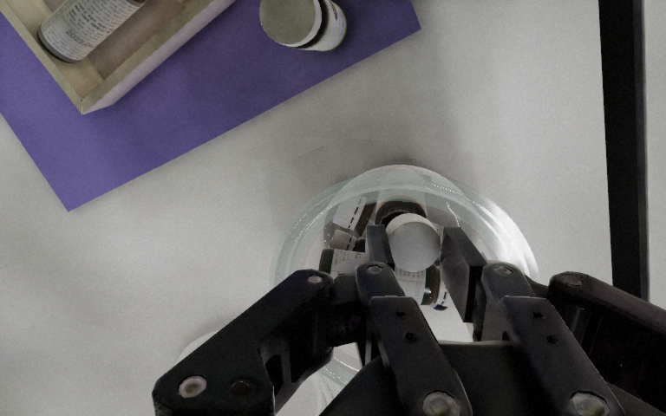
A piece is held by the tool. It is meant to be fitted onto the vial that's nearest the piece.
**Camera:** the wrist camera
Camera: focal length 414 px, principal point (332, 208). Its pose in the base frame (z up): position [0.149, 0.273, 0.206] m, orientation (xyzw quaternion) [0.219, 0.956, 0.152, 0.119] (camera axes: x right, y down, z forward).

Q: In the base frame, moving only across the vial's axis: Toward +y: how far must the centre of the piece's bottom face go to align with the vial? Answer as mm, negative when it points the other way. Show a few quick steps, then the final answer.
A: Move to the right ≈ -3.4 mm, along [-0.91, 0.41, 0.00]
Move away from the viewer ≈ -0.4 mm, along [0.41, 0.91, 0.00]
y: -3.4 × 0.41 + -0.4 × 0.91 = -1.8 mm
=> -1.8
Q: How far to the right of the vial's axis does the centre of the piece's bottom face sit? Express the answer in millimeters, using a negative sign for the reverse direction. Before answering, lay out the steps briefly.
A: Leading end at (408, 236), vial at (400, 231)
Gap along the axis ≈ 4.5 mm
Pushed straight on, it lands at (408, 232)
Its miss has a component of 8.0 px to the right
Scale that way ≈ 2.35 px/mm
Offset = 8.0 / 2.35 = 3.4 mm
=> 3.4
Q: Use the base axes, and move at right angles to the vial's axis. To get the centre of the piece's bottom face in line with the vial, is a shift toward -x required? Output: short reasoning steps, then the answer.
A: Move to the right ≈ -3.4 mm, along [-0.91, 0.41, 0.00]
Move away from the viewer ≈ -0.4 mm, along [0.41, 0.91, 0.00]
x: -3.4 × -0.91 + -0.4 × 0.41 = 2.9 mm
=> no
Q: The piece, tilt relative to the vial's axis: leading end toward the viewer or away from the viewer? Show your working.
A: Leading end at (408, 236)
10 mm back along its center line: (412, 244)
If it were straight, that would be at (408, 246)
The difference has a component of 2.4 px toward the viewer
At about 2.28 px/mm, that's 2.4 / 2.28 = 1.1 mm
Its tail end leans asin(1.1 / 10) = 6° that way, so its leading end points away from the viewer
=> away
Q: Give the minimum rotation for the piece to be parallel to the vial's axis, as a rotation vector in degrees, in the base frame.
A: [-2, 10, 0]
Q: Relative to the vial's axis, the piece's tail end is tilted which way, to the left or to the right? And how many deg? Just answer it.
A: 8° right
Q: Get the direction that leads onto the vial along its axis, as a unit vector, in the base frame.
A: [0.00, 0.00, -1.00]
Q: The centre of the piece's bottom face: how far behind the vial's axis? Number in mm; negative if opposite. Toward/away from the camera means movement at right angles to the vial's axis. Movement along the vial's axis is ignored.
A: 0.4
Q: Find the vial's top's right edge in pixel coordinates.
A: (422, 231)
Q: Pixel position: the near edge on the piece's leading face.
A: (408, 212)
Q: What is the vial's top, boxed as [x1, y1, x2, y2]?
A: [379, 211, 421, 250]
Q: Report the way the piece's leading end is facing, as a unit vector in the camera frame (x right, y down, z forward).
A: [0.02, -0.24, 0.97]
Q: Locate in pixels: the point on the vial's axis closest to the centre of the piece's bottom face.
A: (400, 235)
